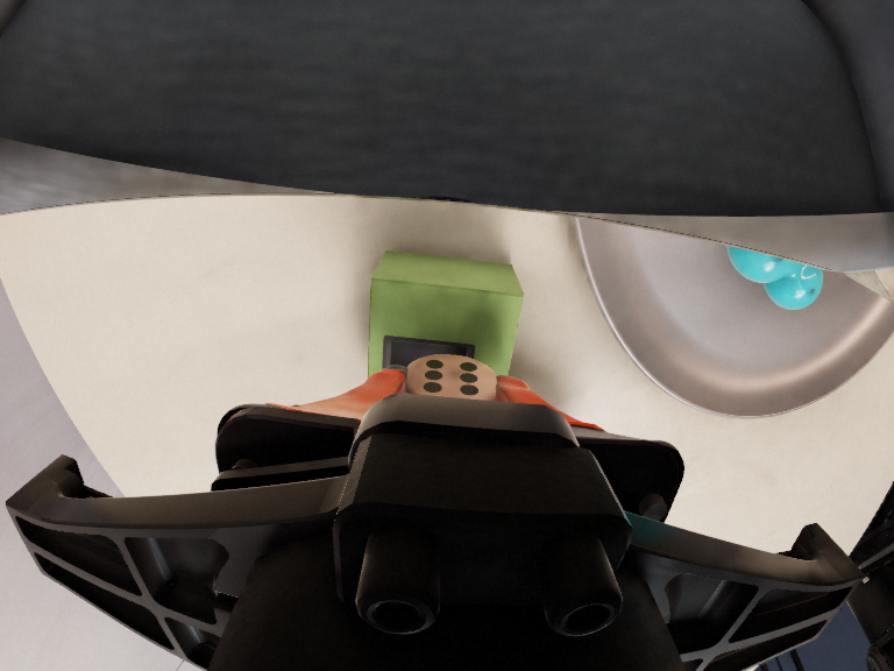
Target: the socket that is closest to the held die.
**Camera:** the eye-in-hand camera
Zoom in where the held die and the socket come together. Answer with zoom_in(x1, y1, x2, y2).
zoom_in(310, 240, 580, 510)
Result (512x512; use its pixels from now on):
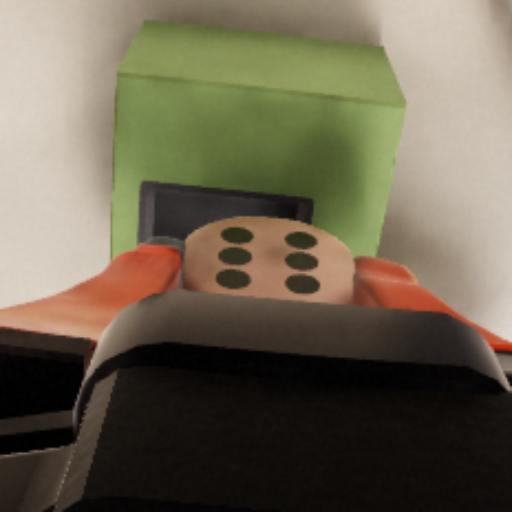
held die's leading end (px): (263, 283)
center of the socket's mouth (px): (219, 265)
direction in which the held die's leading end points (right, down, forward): [0.02, -0.46, 0.89]
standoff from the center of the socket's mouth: 10.6 mm

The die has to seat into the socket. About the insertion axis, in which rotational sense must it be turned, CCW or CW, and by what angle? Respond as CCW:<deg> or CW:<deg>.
CW:2

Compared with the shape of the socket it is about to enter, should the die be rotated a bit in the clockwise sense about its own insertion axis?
Yes

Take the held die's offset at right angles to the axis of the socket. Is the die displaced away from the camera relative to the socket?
No

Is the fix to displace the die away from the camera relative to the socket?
Yes

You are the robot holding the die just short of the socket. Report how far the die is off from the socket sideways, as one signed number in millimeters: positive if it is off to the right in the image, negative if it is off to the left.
+8.3 mm

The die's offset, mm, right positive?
8.3 mm

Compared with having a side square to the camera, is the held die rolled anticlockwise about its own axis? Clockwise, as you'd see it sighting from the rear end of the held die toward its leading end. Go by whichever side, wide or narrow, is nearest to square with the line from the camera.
no
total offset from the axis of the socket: 9.1 mm
